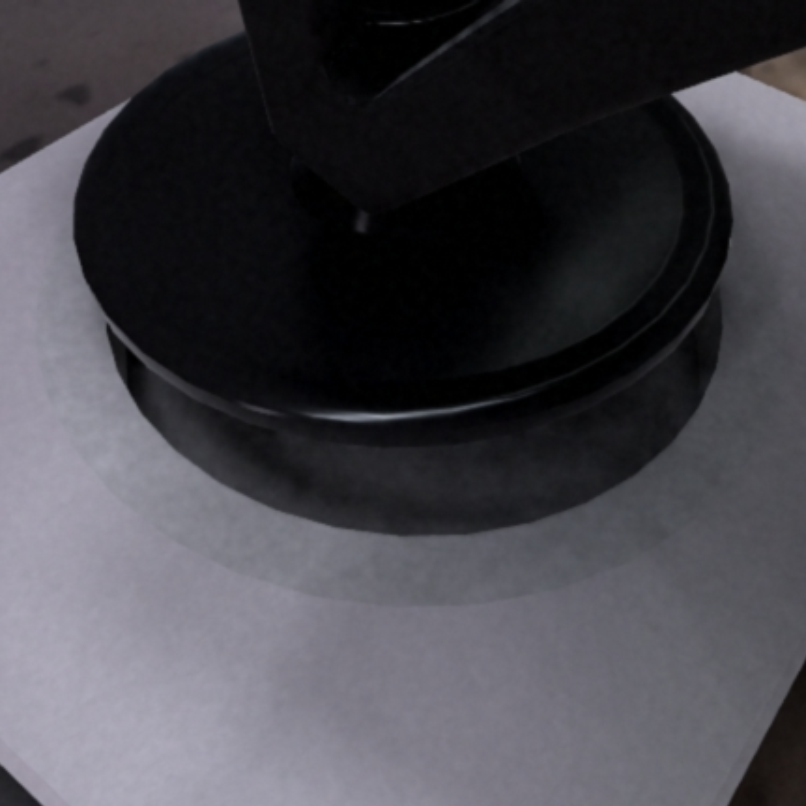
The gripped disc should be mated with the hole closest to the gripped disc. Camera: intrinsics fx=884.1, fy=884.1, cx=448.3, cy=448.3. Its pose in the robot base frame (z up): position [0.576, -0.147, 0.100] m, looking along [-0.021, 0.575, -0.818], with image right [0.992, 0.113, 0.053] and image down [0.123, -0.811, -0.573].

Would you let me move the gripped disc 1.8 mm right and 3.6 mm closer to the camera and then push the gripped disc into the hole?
Not yet. Tilt the gripped disc's top 2° right, pivoting on its leading end. Then make that move, and push it straight in.
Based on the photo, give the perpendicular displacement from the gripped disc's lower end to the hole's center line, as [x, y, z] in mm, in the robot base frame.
[2.2, -3.4, 0.0]
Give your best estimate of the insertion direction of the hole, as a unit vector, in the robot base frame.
[0.00, 0.00, -1.00]
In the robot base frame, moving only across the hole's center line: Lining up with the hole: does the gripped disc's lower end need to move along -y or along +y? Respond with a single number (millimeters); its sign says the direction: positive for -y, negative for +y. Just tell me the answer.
3.4
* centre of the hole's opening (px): (419, 271)
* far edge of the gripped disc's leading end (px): (412, 25)
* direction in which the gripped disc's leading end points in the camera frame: [-0.02, 0.58, 0.81]
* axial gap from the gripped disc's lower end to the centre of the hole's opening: 9.0 mm
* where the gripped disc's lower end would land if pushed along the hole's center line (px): (405, 250)
